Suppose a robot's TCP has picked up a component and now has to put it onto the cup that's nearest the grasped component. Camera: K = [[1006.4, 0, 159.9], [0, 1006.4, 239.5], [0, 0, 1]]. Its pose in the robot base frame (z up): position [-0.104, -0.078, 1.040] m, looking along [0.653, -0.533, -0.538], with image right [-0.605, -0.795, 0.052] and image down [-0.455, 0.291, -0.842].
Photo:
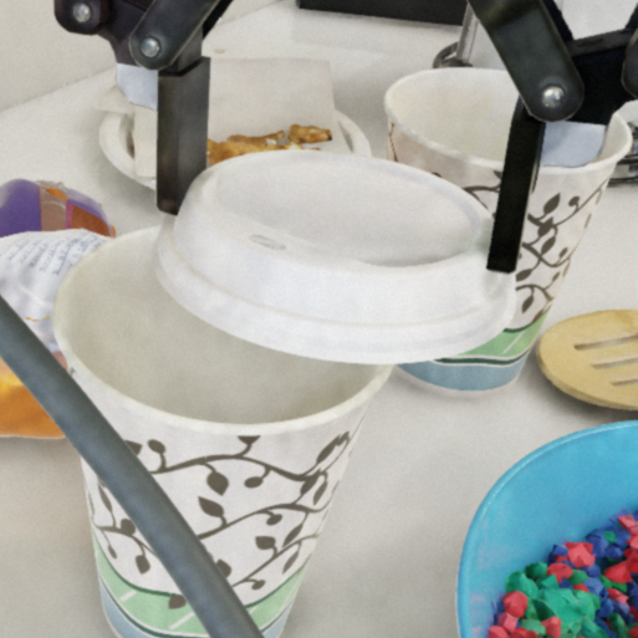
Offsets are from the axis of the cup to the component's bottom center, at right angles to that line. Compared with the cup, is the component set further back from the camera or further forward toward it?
Further back

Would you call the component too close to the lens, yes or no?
No

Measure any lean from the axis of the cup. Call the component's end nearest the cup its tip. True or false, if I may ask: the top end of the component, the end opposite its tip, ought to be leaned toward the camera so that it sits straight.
True

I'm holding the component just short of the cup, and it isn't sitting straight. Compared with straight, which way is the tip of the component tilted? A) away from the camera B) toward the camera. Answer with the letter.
B

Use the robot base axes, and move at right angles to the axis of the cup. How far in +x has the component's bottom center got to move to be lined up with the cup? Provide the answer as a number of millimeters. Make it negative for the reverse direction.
12.1

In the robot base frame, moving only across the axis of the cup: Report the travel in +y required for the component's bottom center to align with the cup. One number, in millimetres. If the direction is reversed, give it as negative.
24.0

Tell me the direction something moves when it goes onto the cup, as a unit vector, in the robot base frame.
[0.00, 0.00, -1.00]

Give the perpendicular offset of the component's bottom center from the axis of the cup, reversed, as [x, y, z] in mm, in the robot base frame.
[12.1, 24.0, 0.0]

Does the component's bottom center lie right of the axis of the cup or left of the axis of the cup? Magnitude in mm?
right, 25.1 mm

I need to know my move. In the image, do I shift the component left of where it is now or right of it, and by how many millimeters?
Left of it, 25.1 mm

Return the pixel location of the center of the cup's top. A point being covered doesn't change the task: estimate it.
(224, 309)

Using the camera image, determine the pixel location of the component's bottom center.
(330, 265)

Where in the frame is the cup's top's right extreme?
(400, 335)

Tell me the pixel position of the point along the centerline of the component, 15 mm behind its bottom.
(338, 211)

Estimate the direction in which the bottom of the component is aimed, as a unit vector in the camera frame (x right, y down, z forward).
[-0.06, 0.90, 0.44]

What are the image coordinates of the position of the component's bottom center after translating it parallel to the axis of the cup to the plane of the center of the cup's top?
(324, 302)
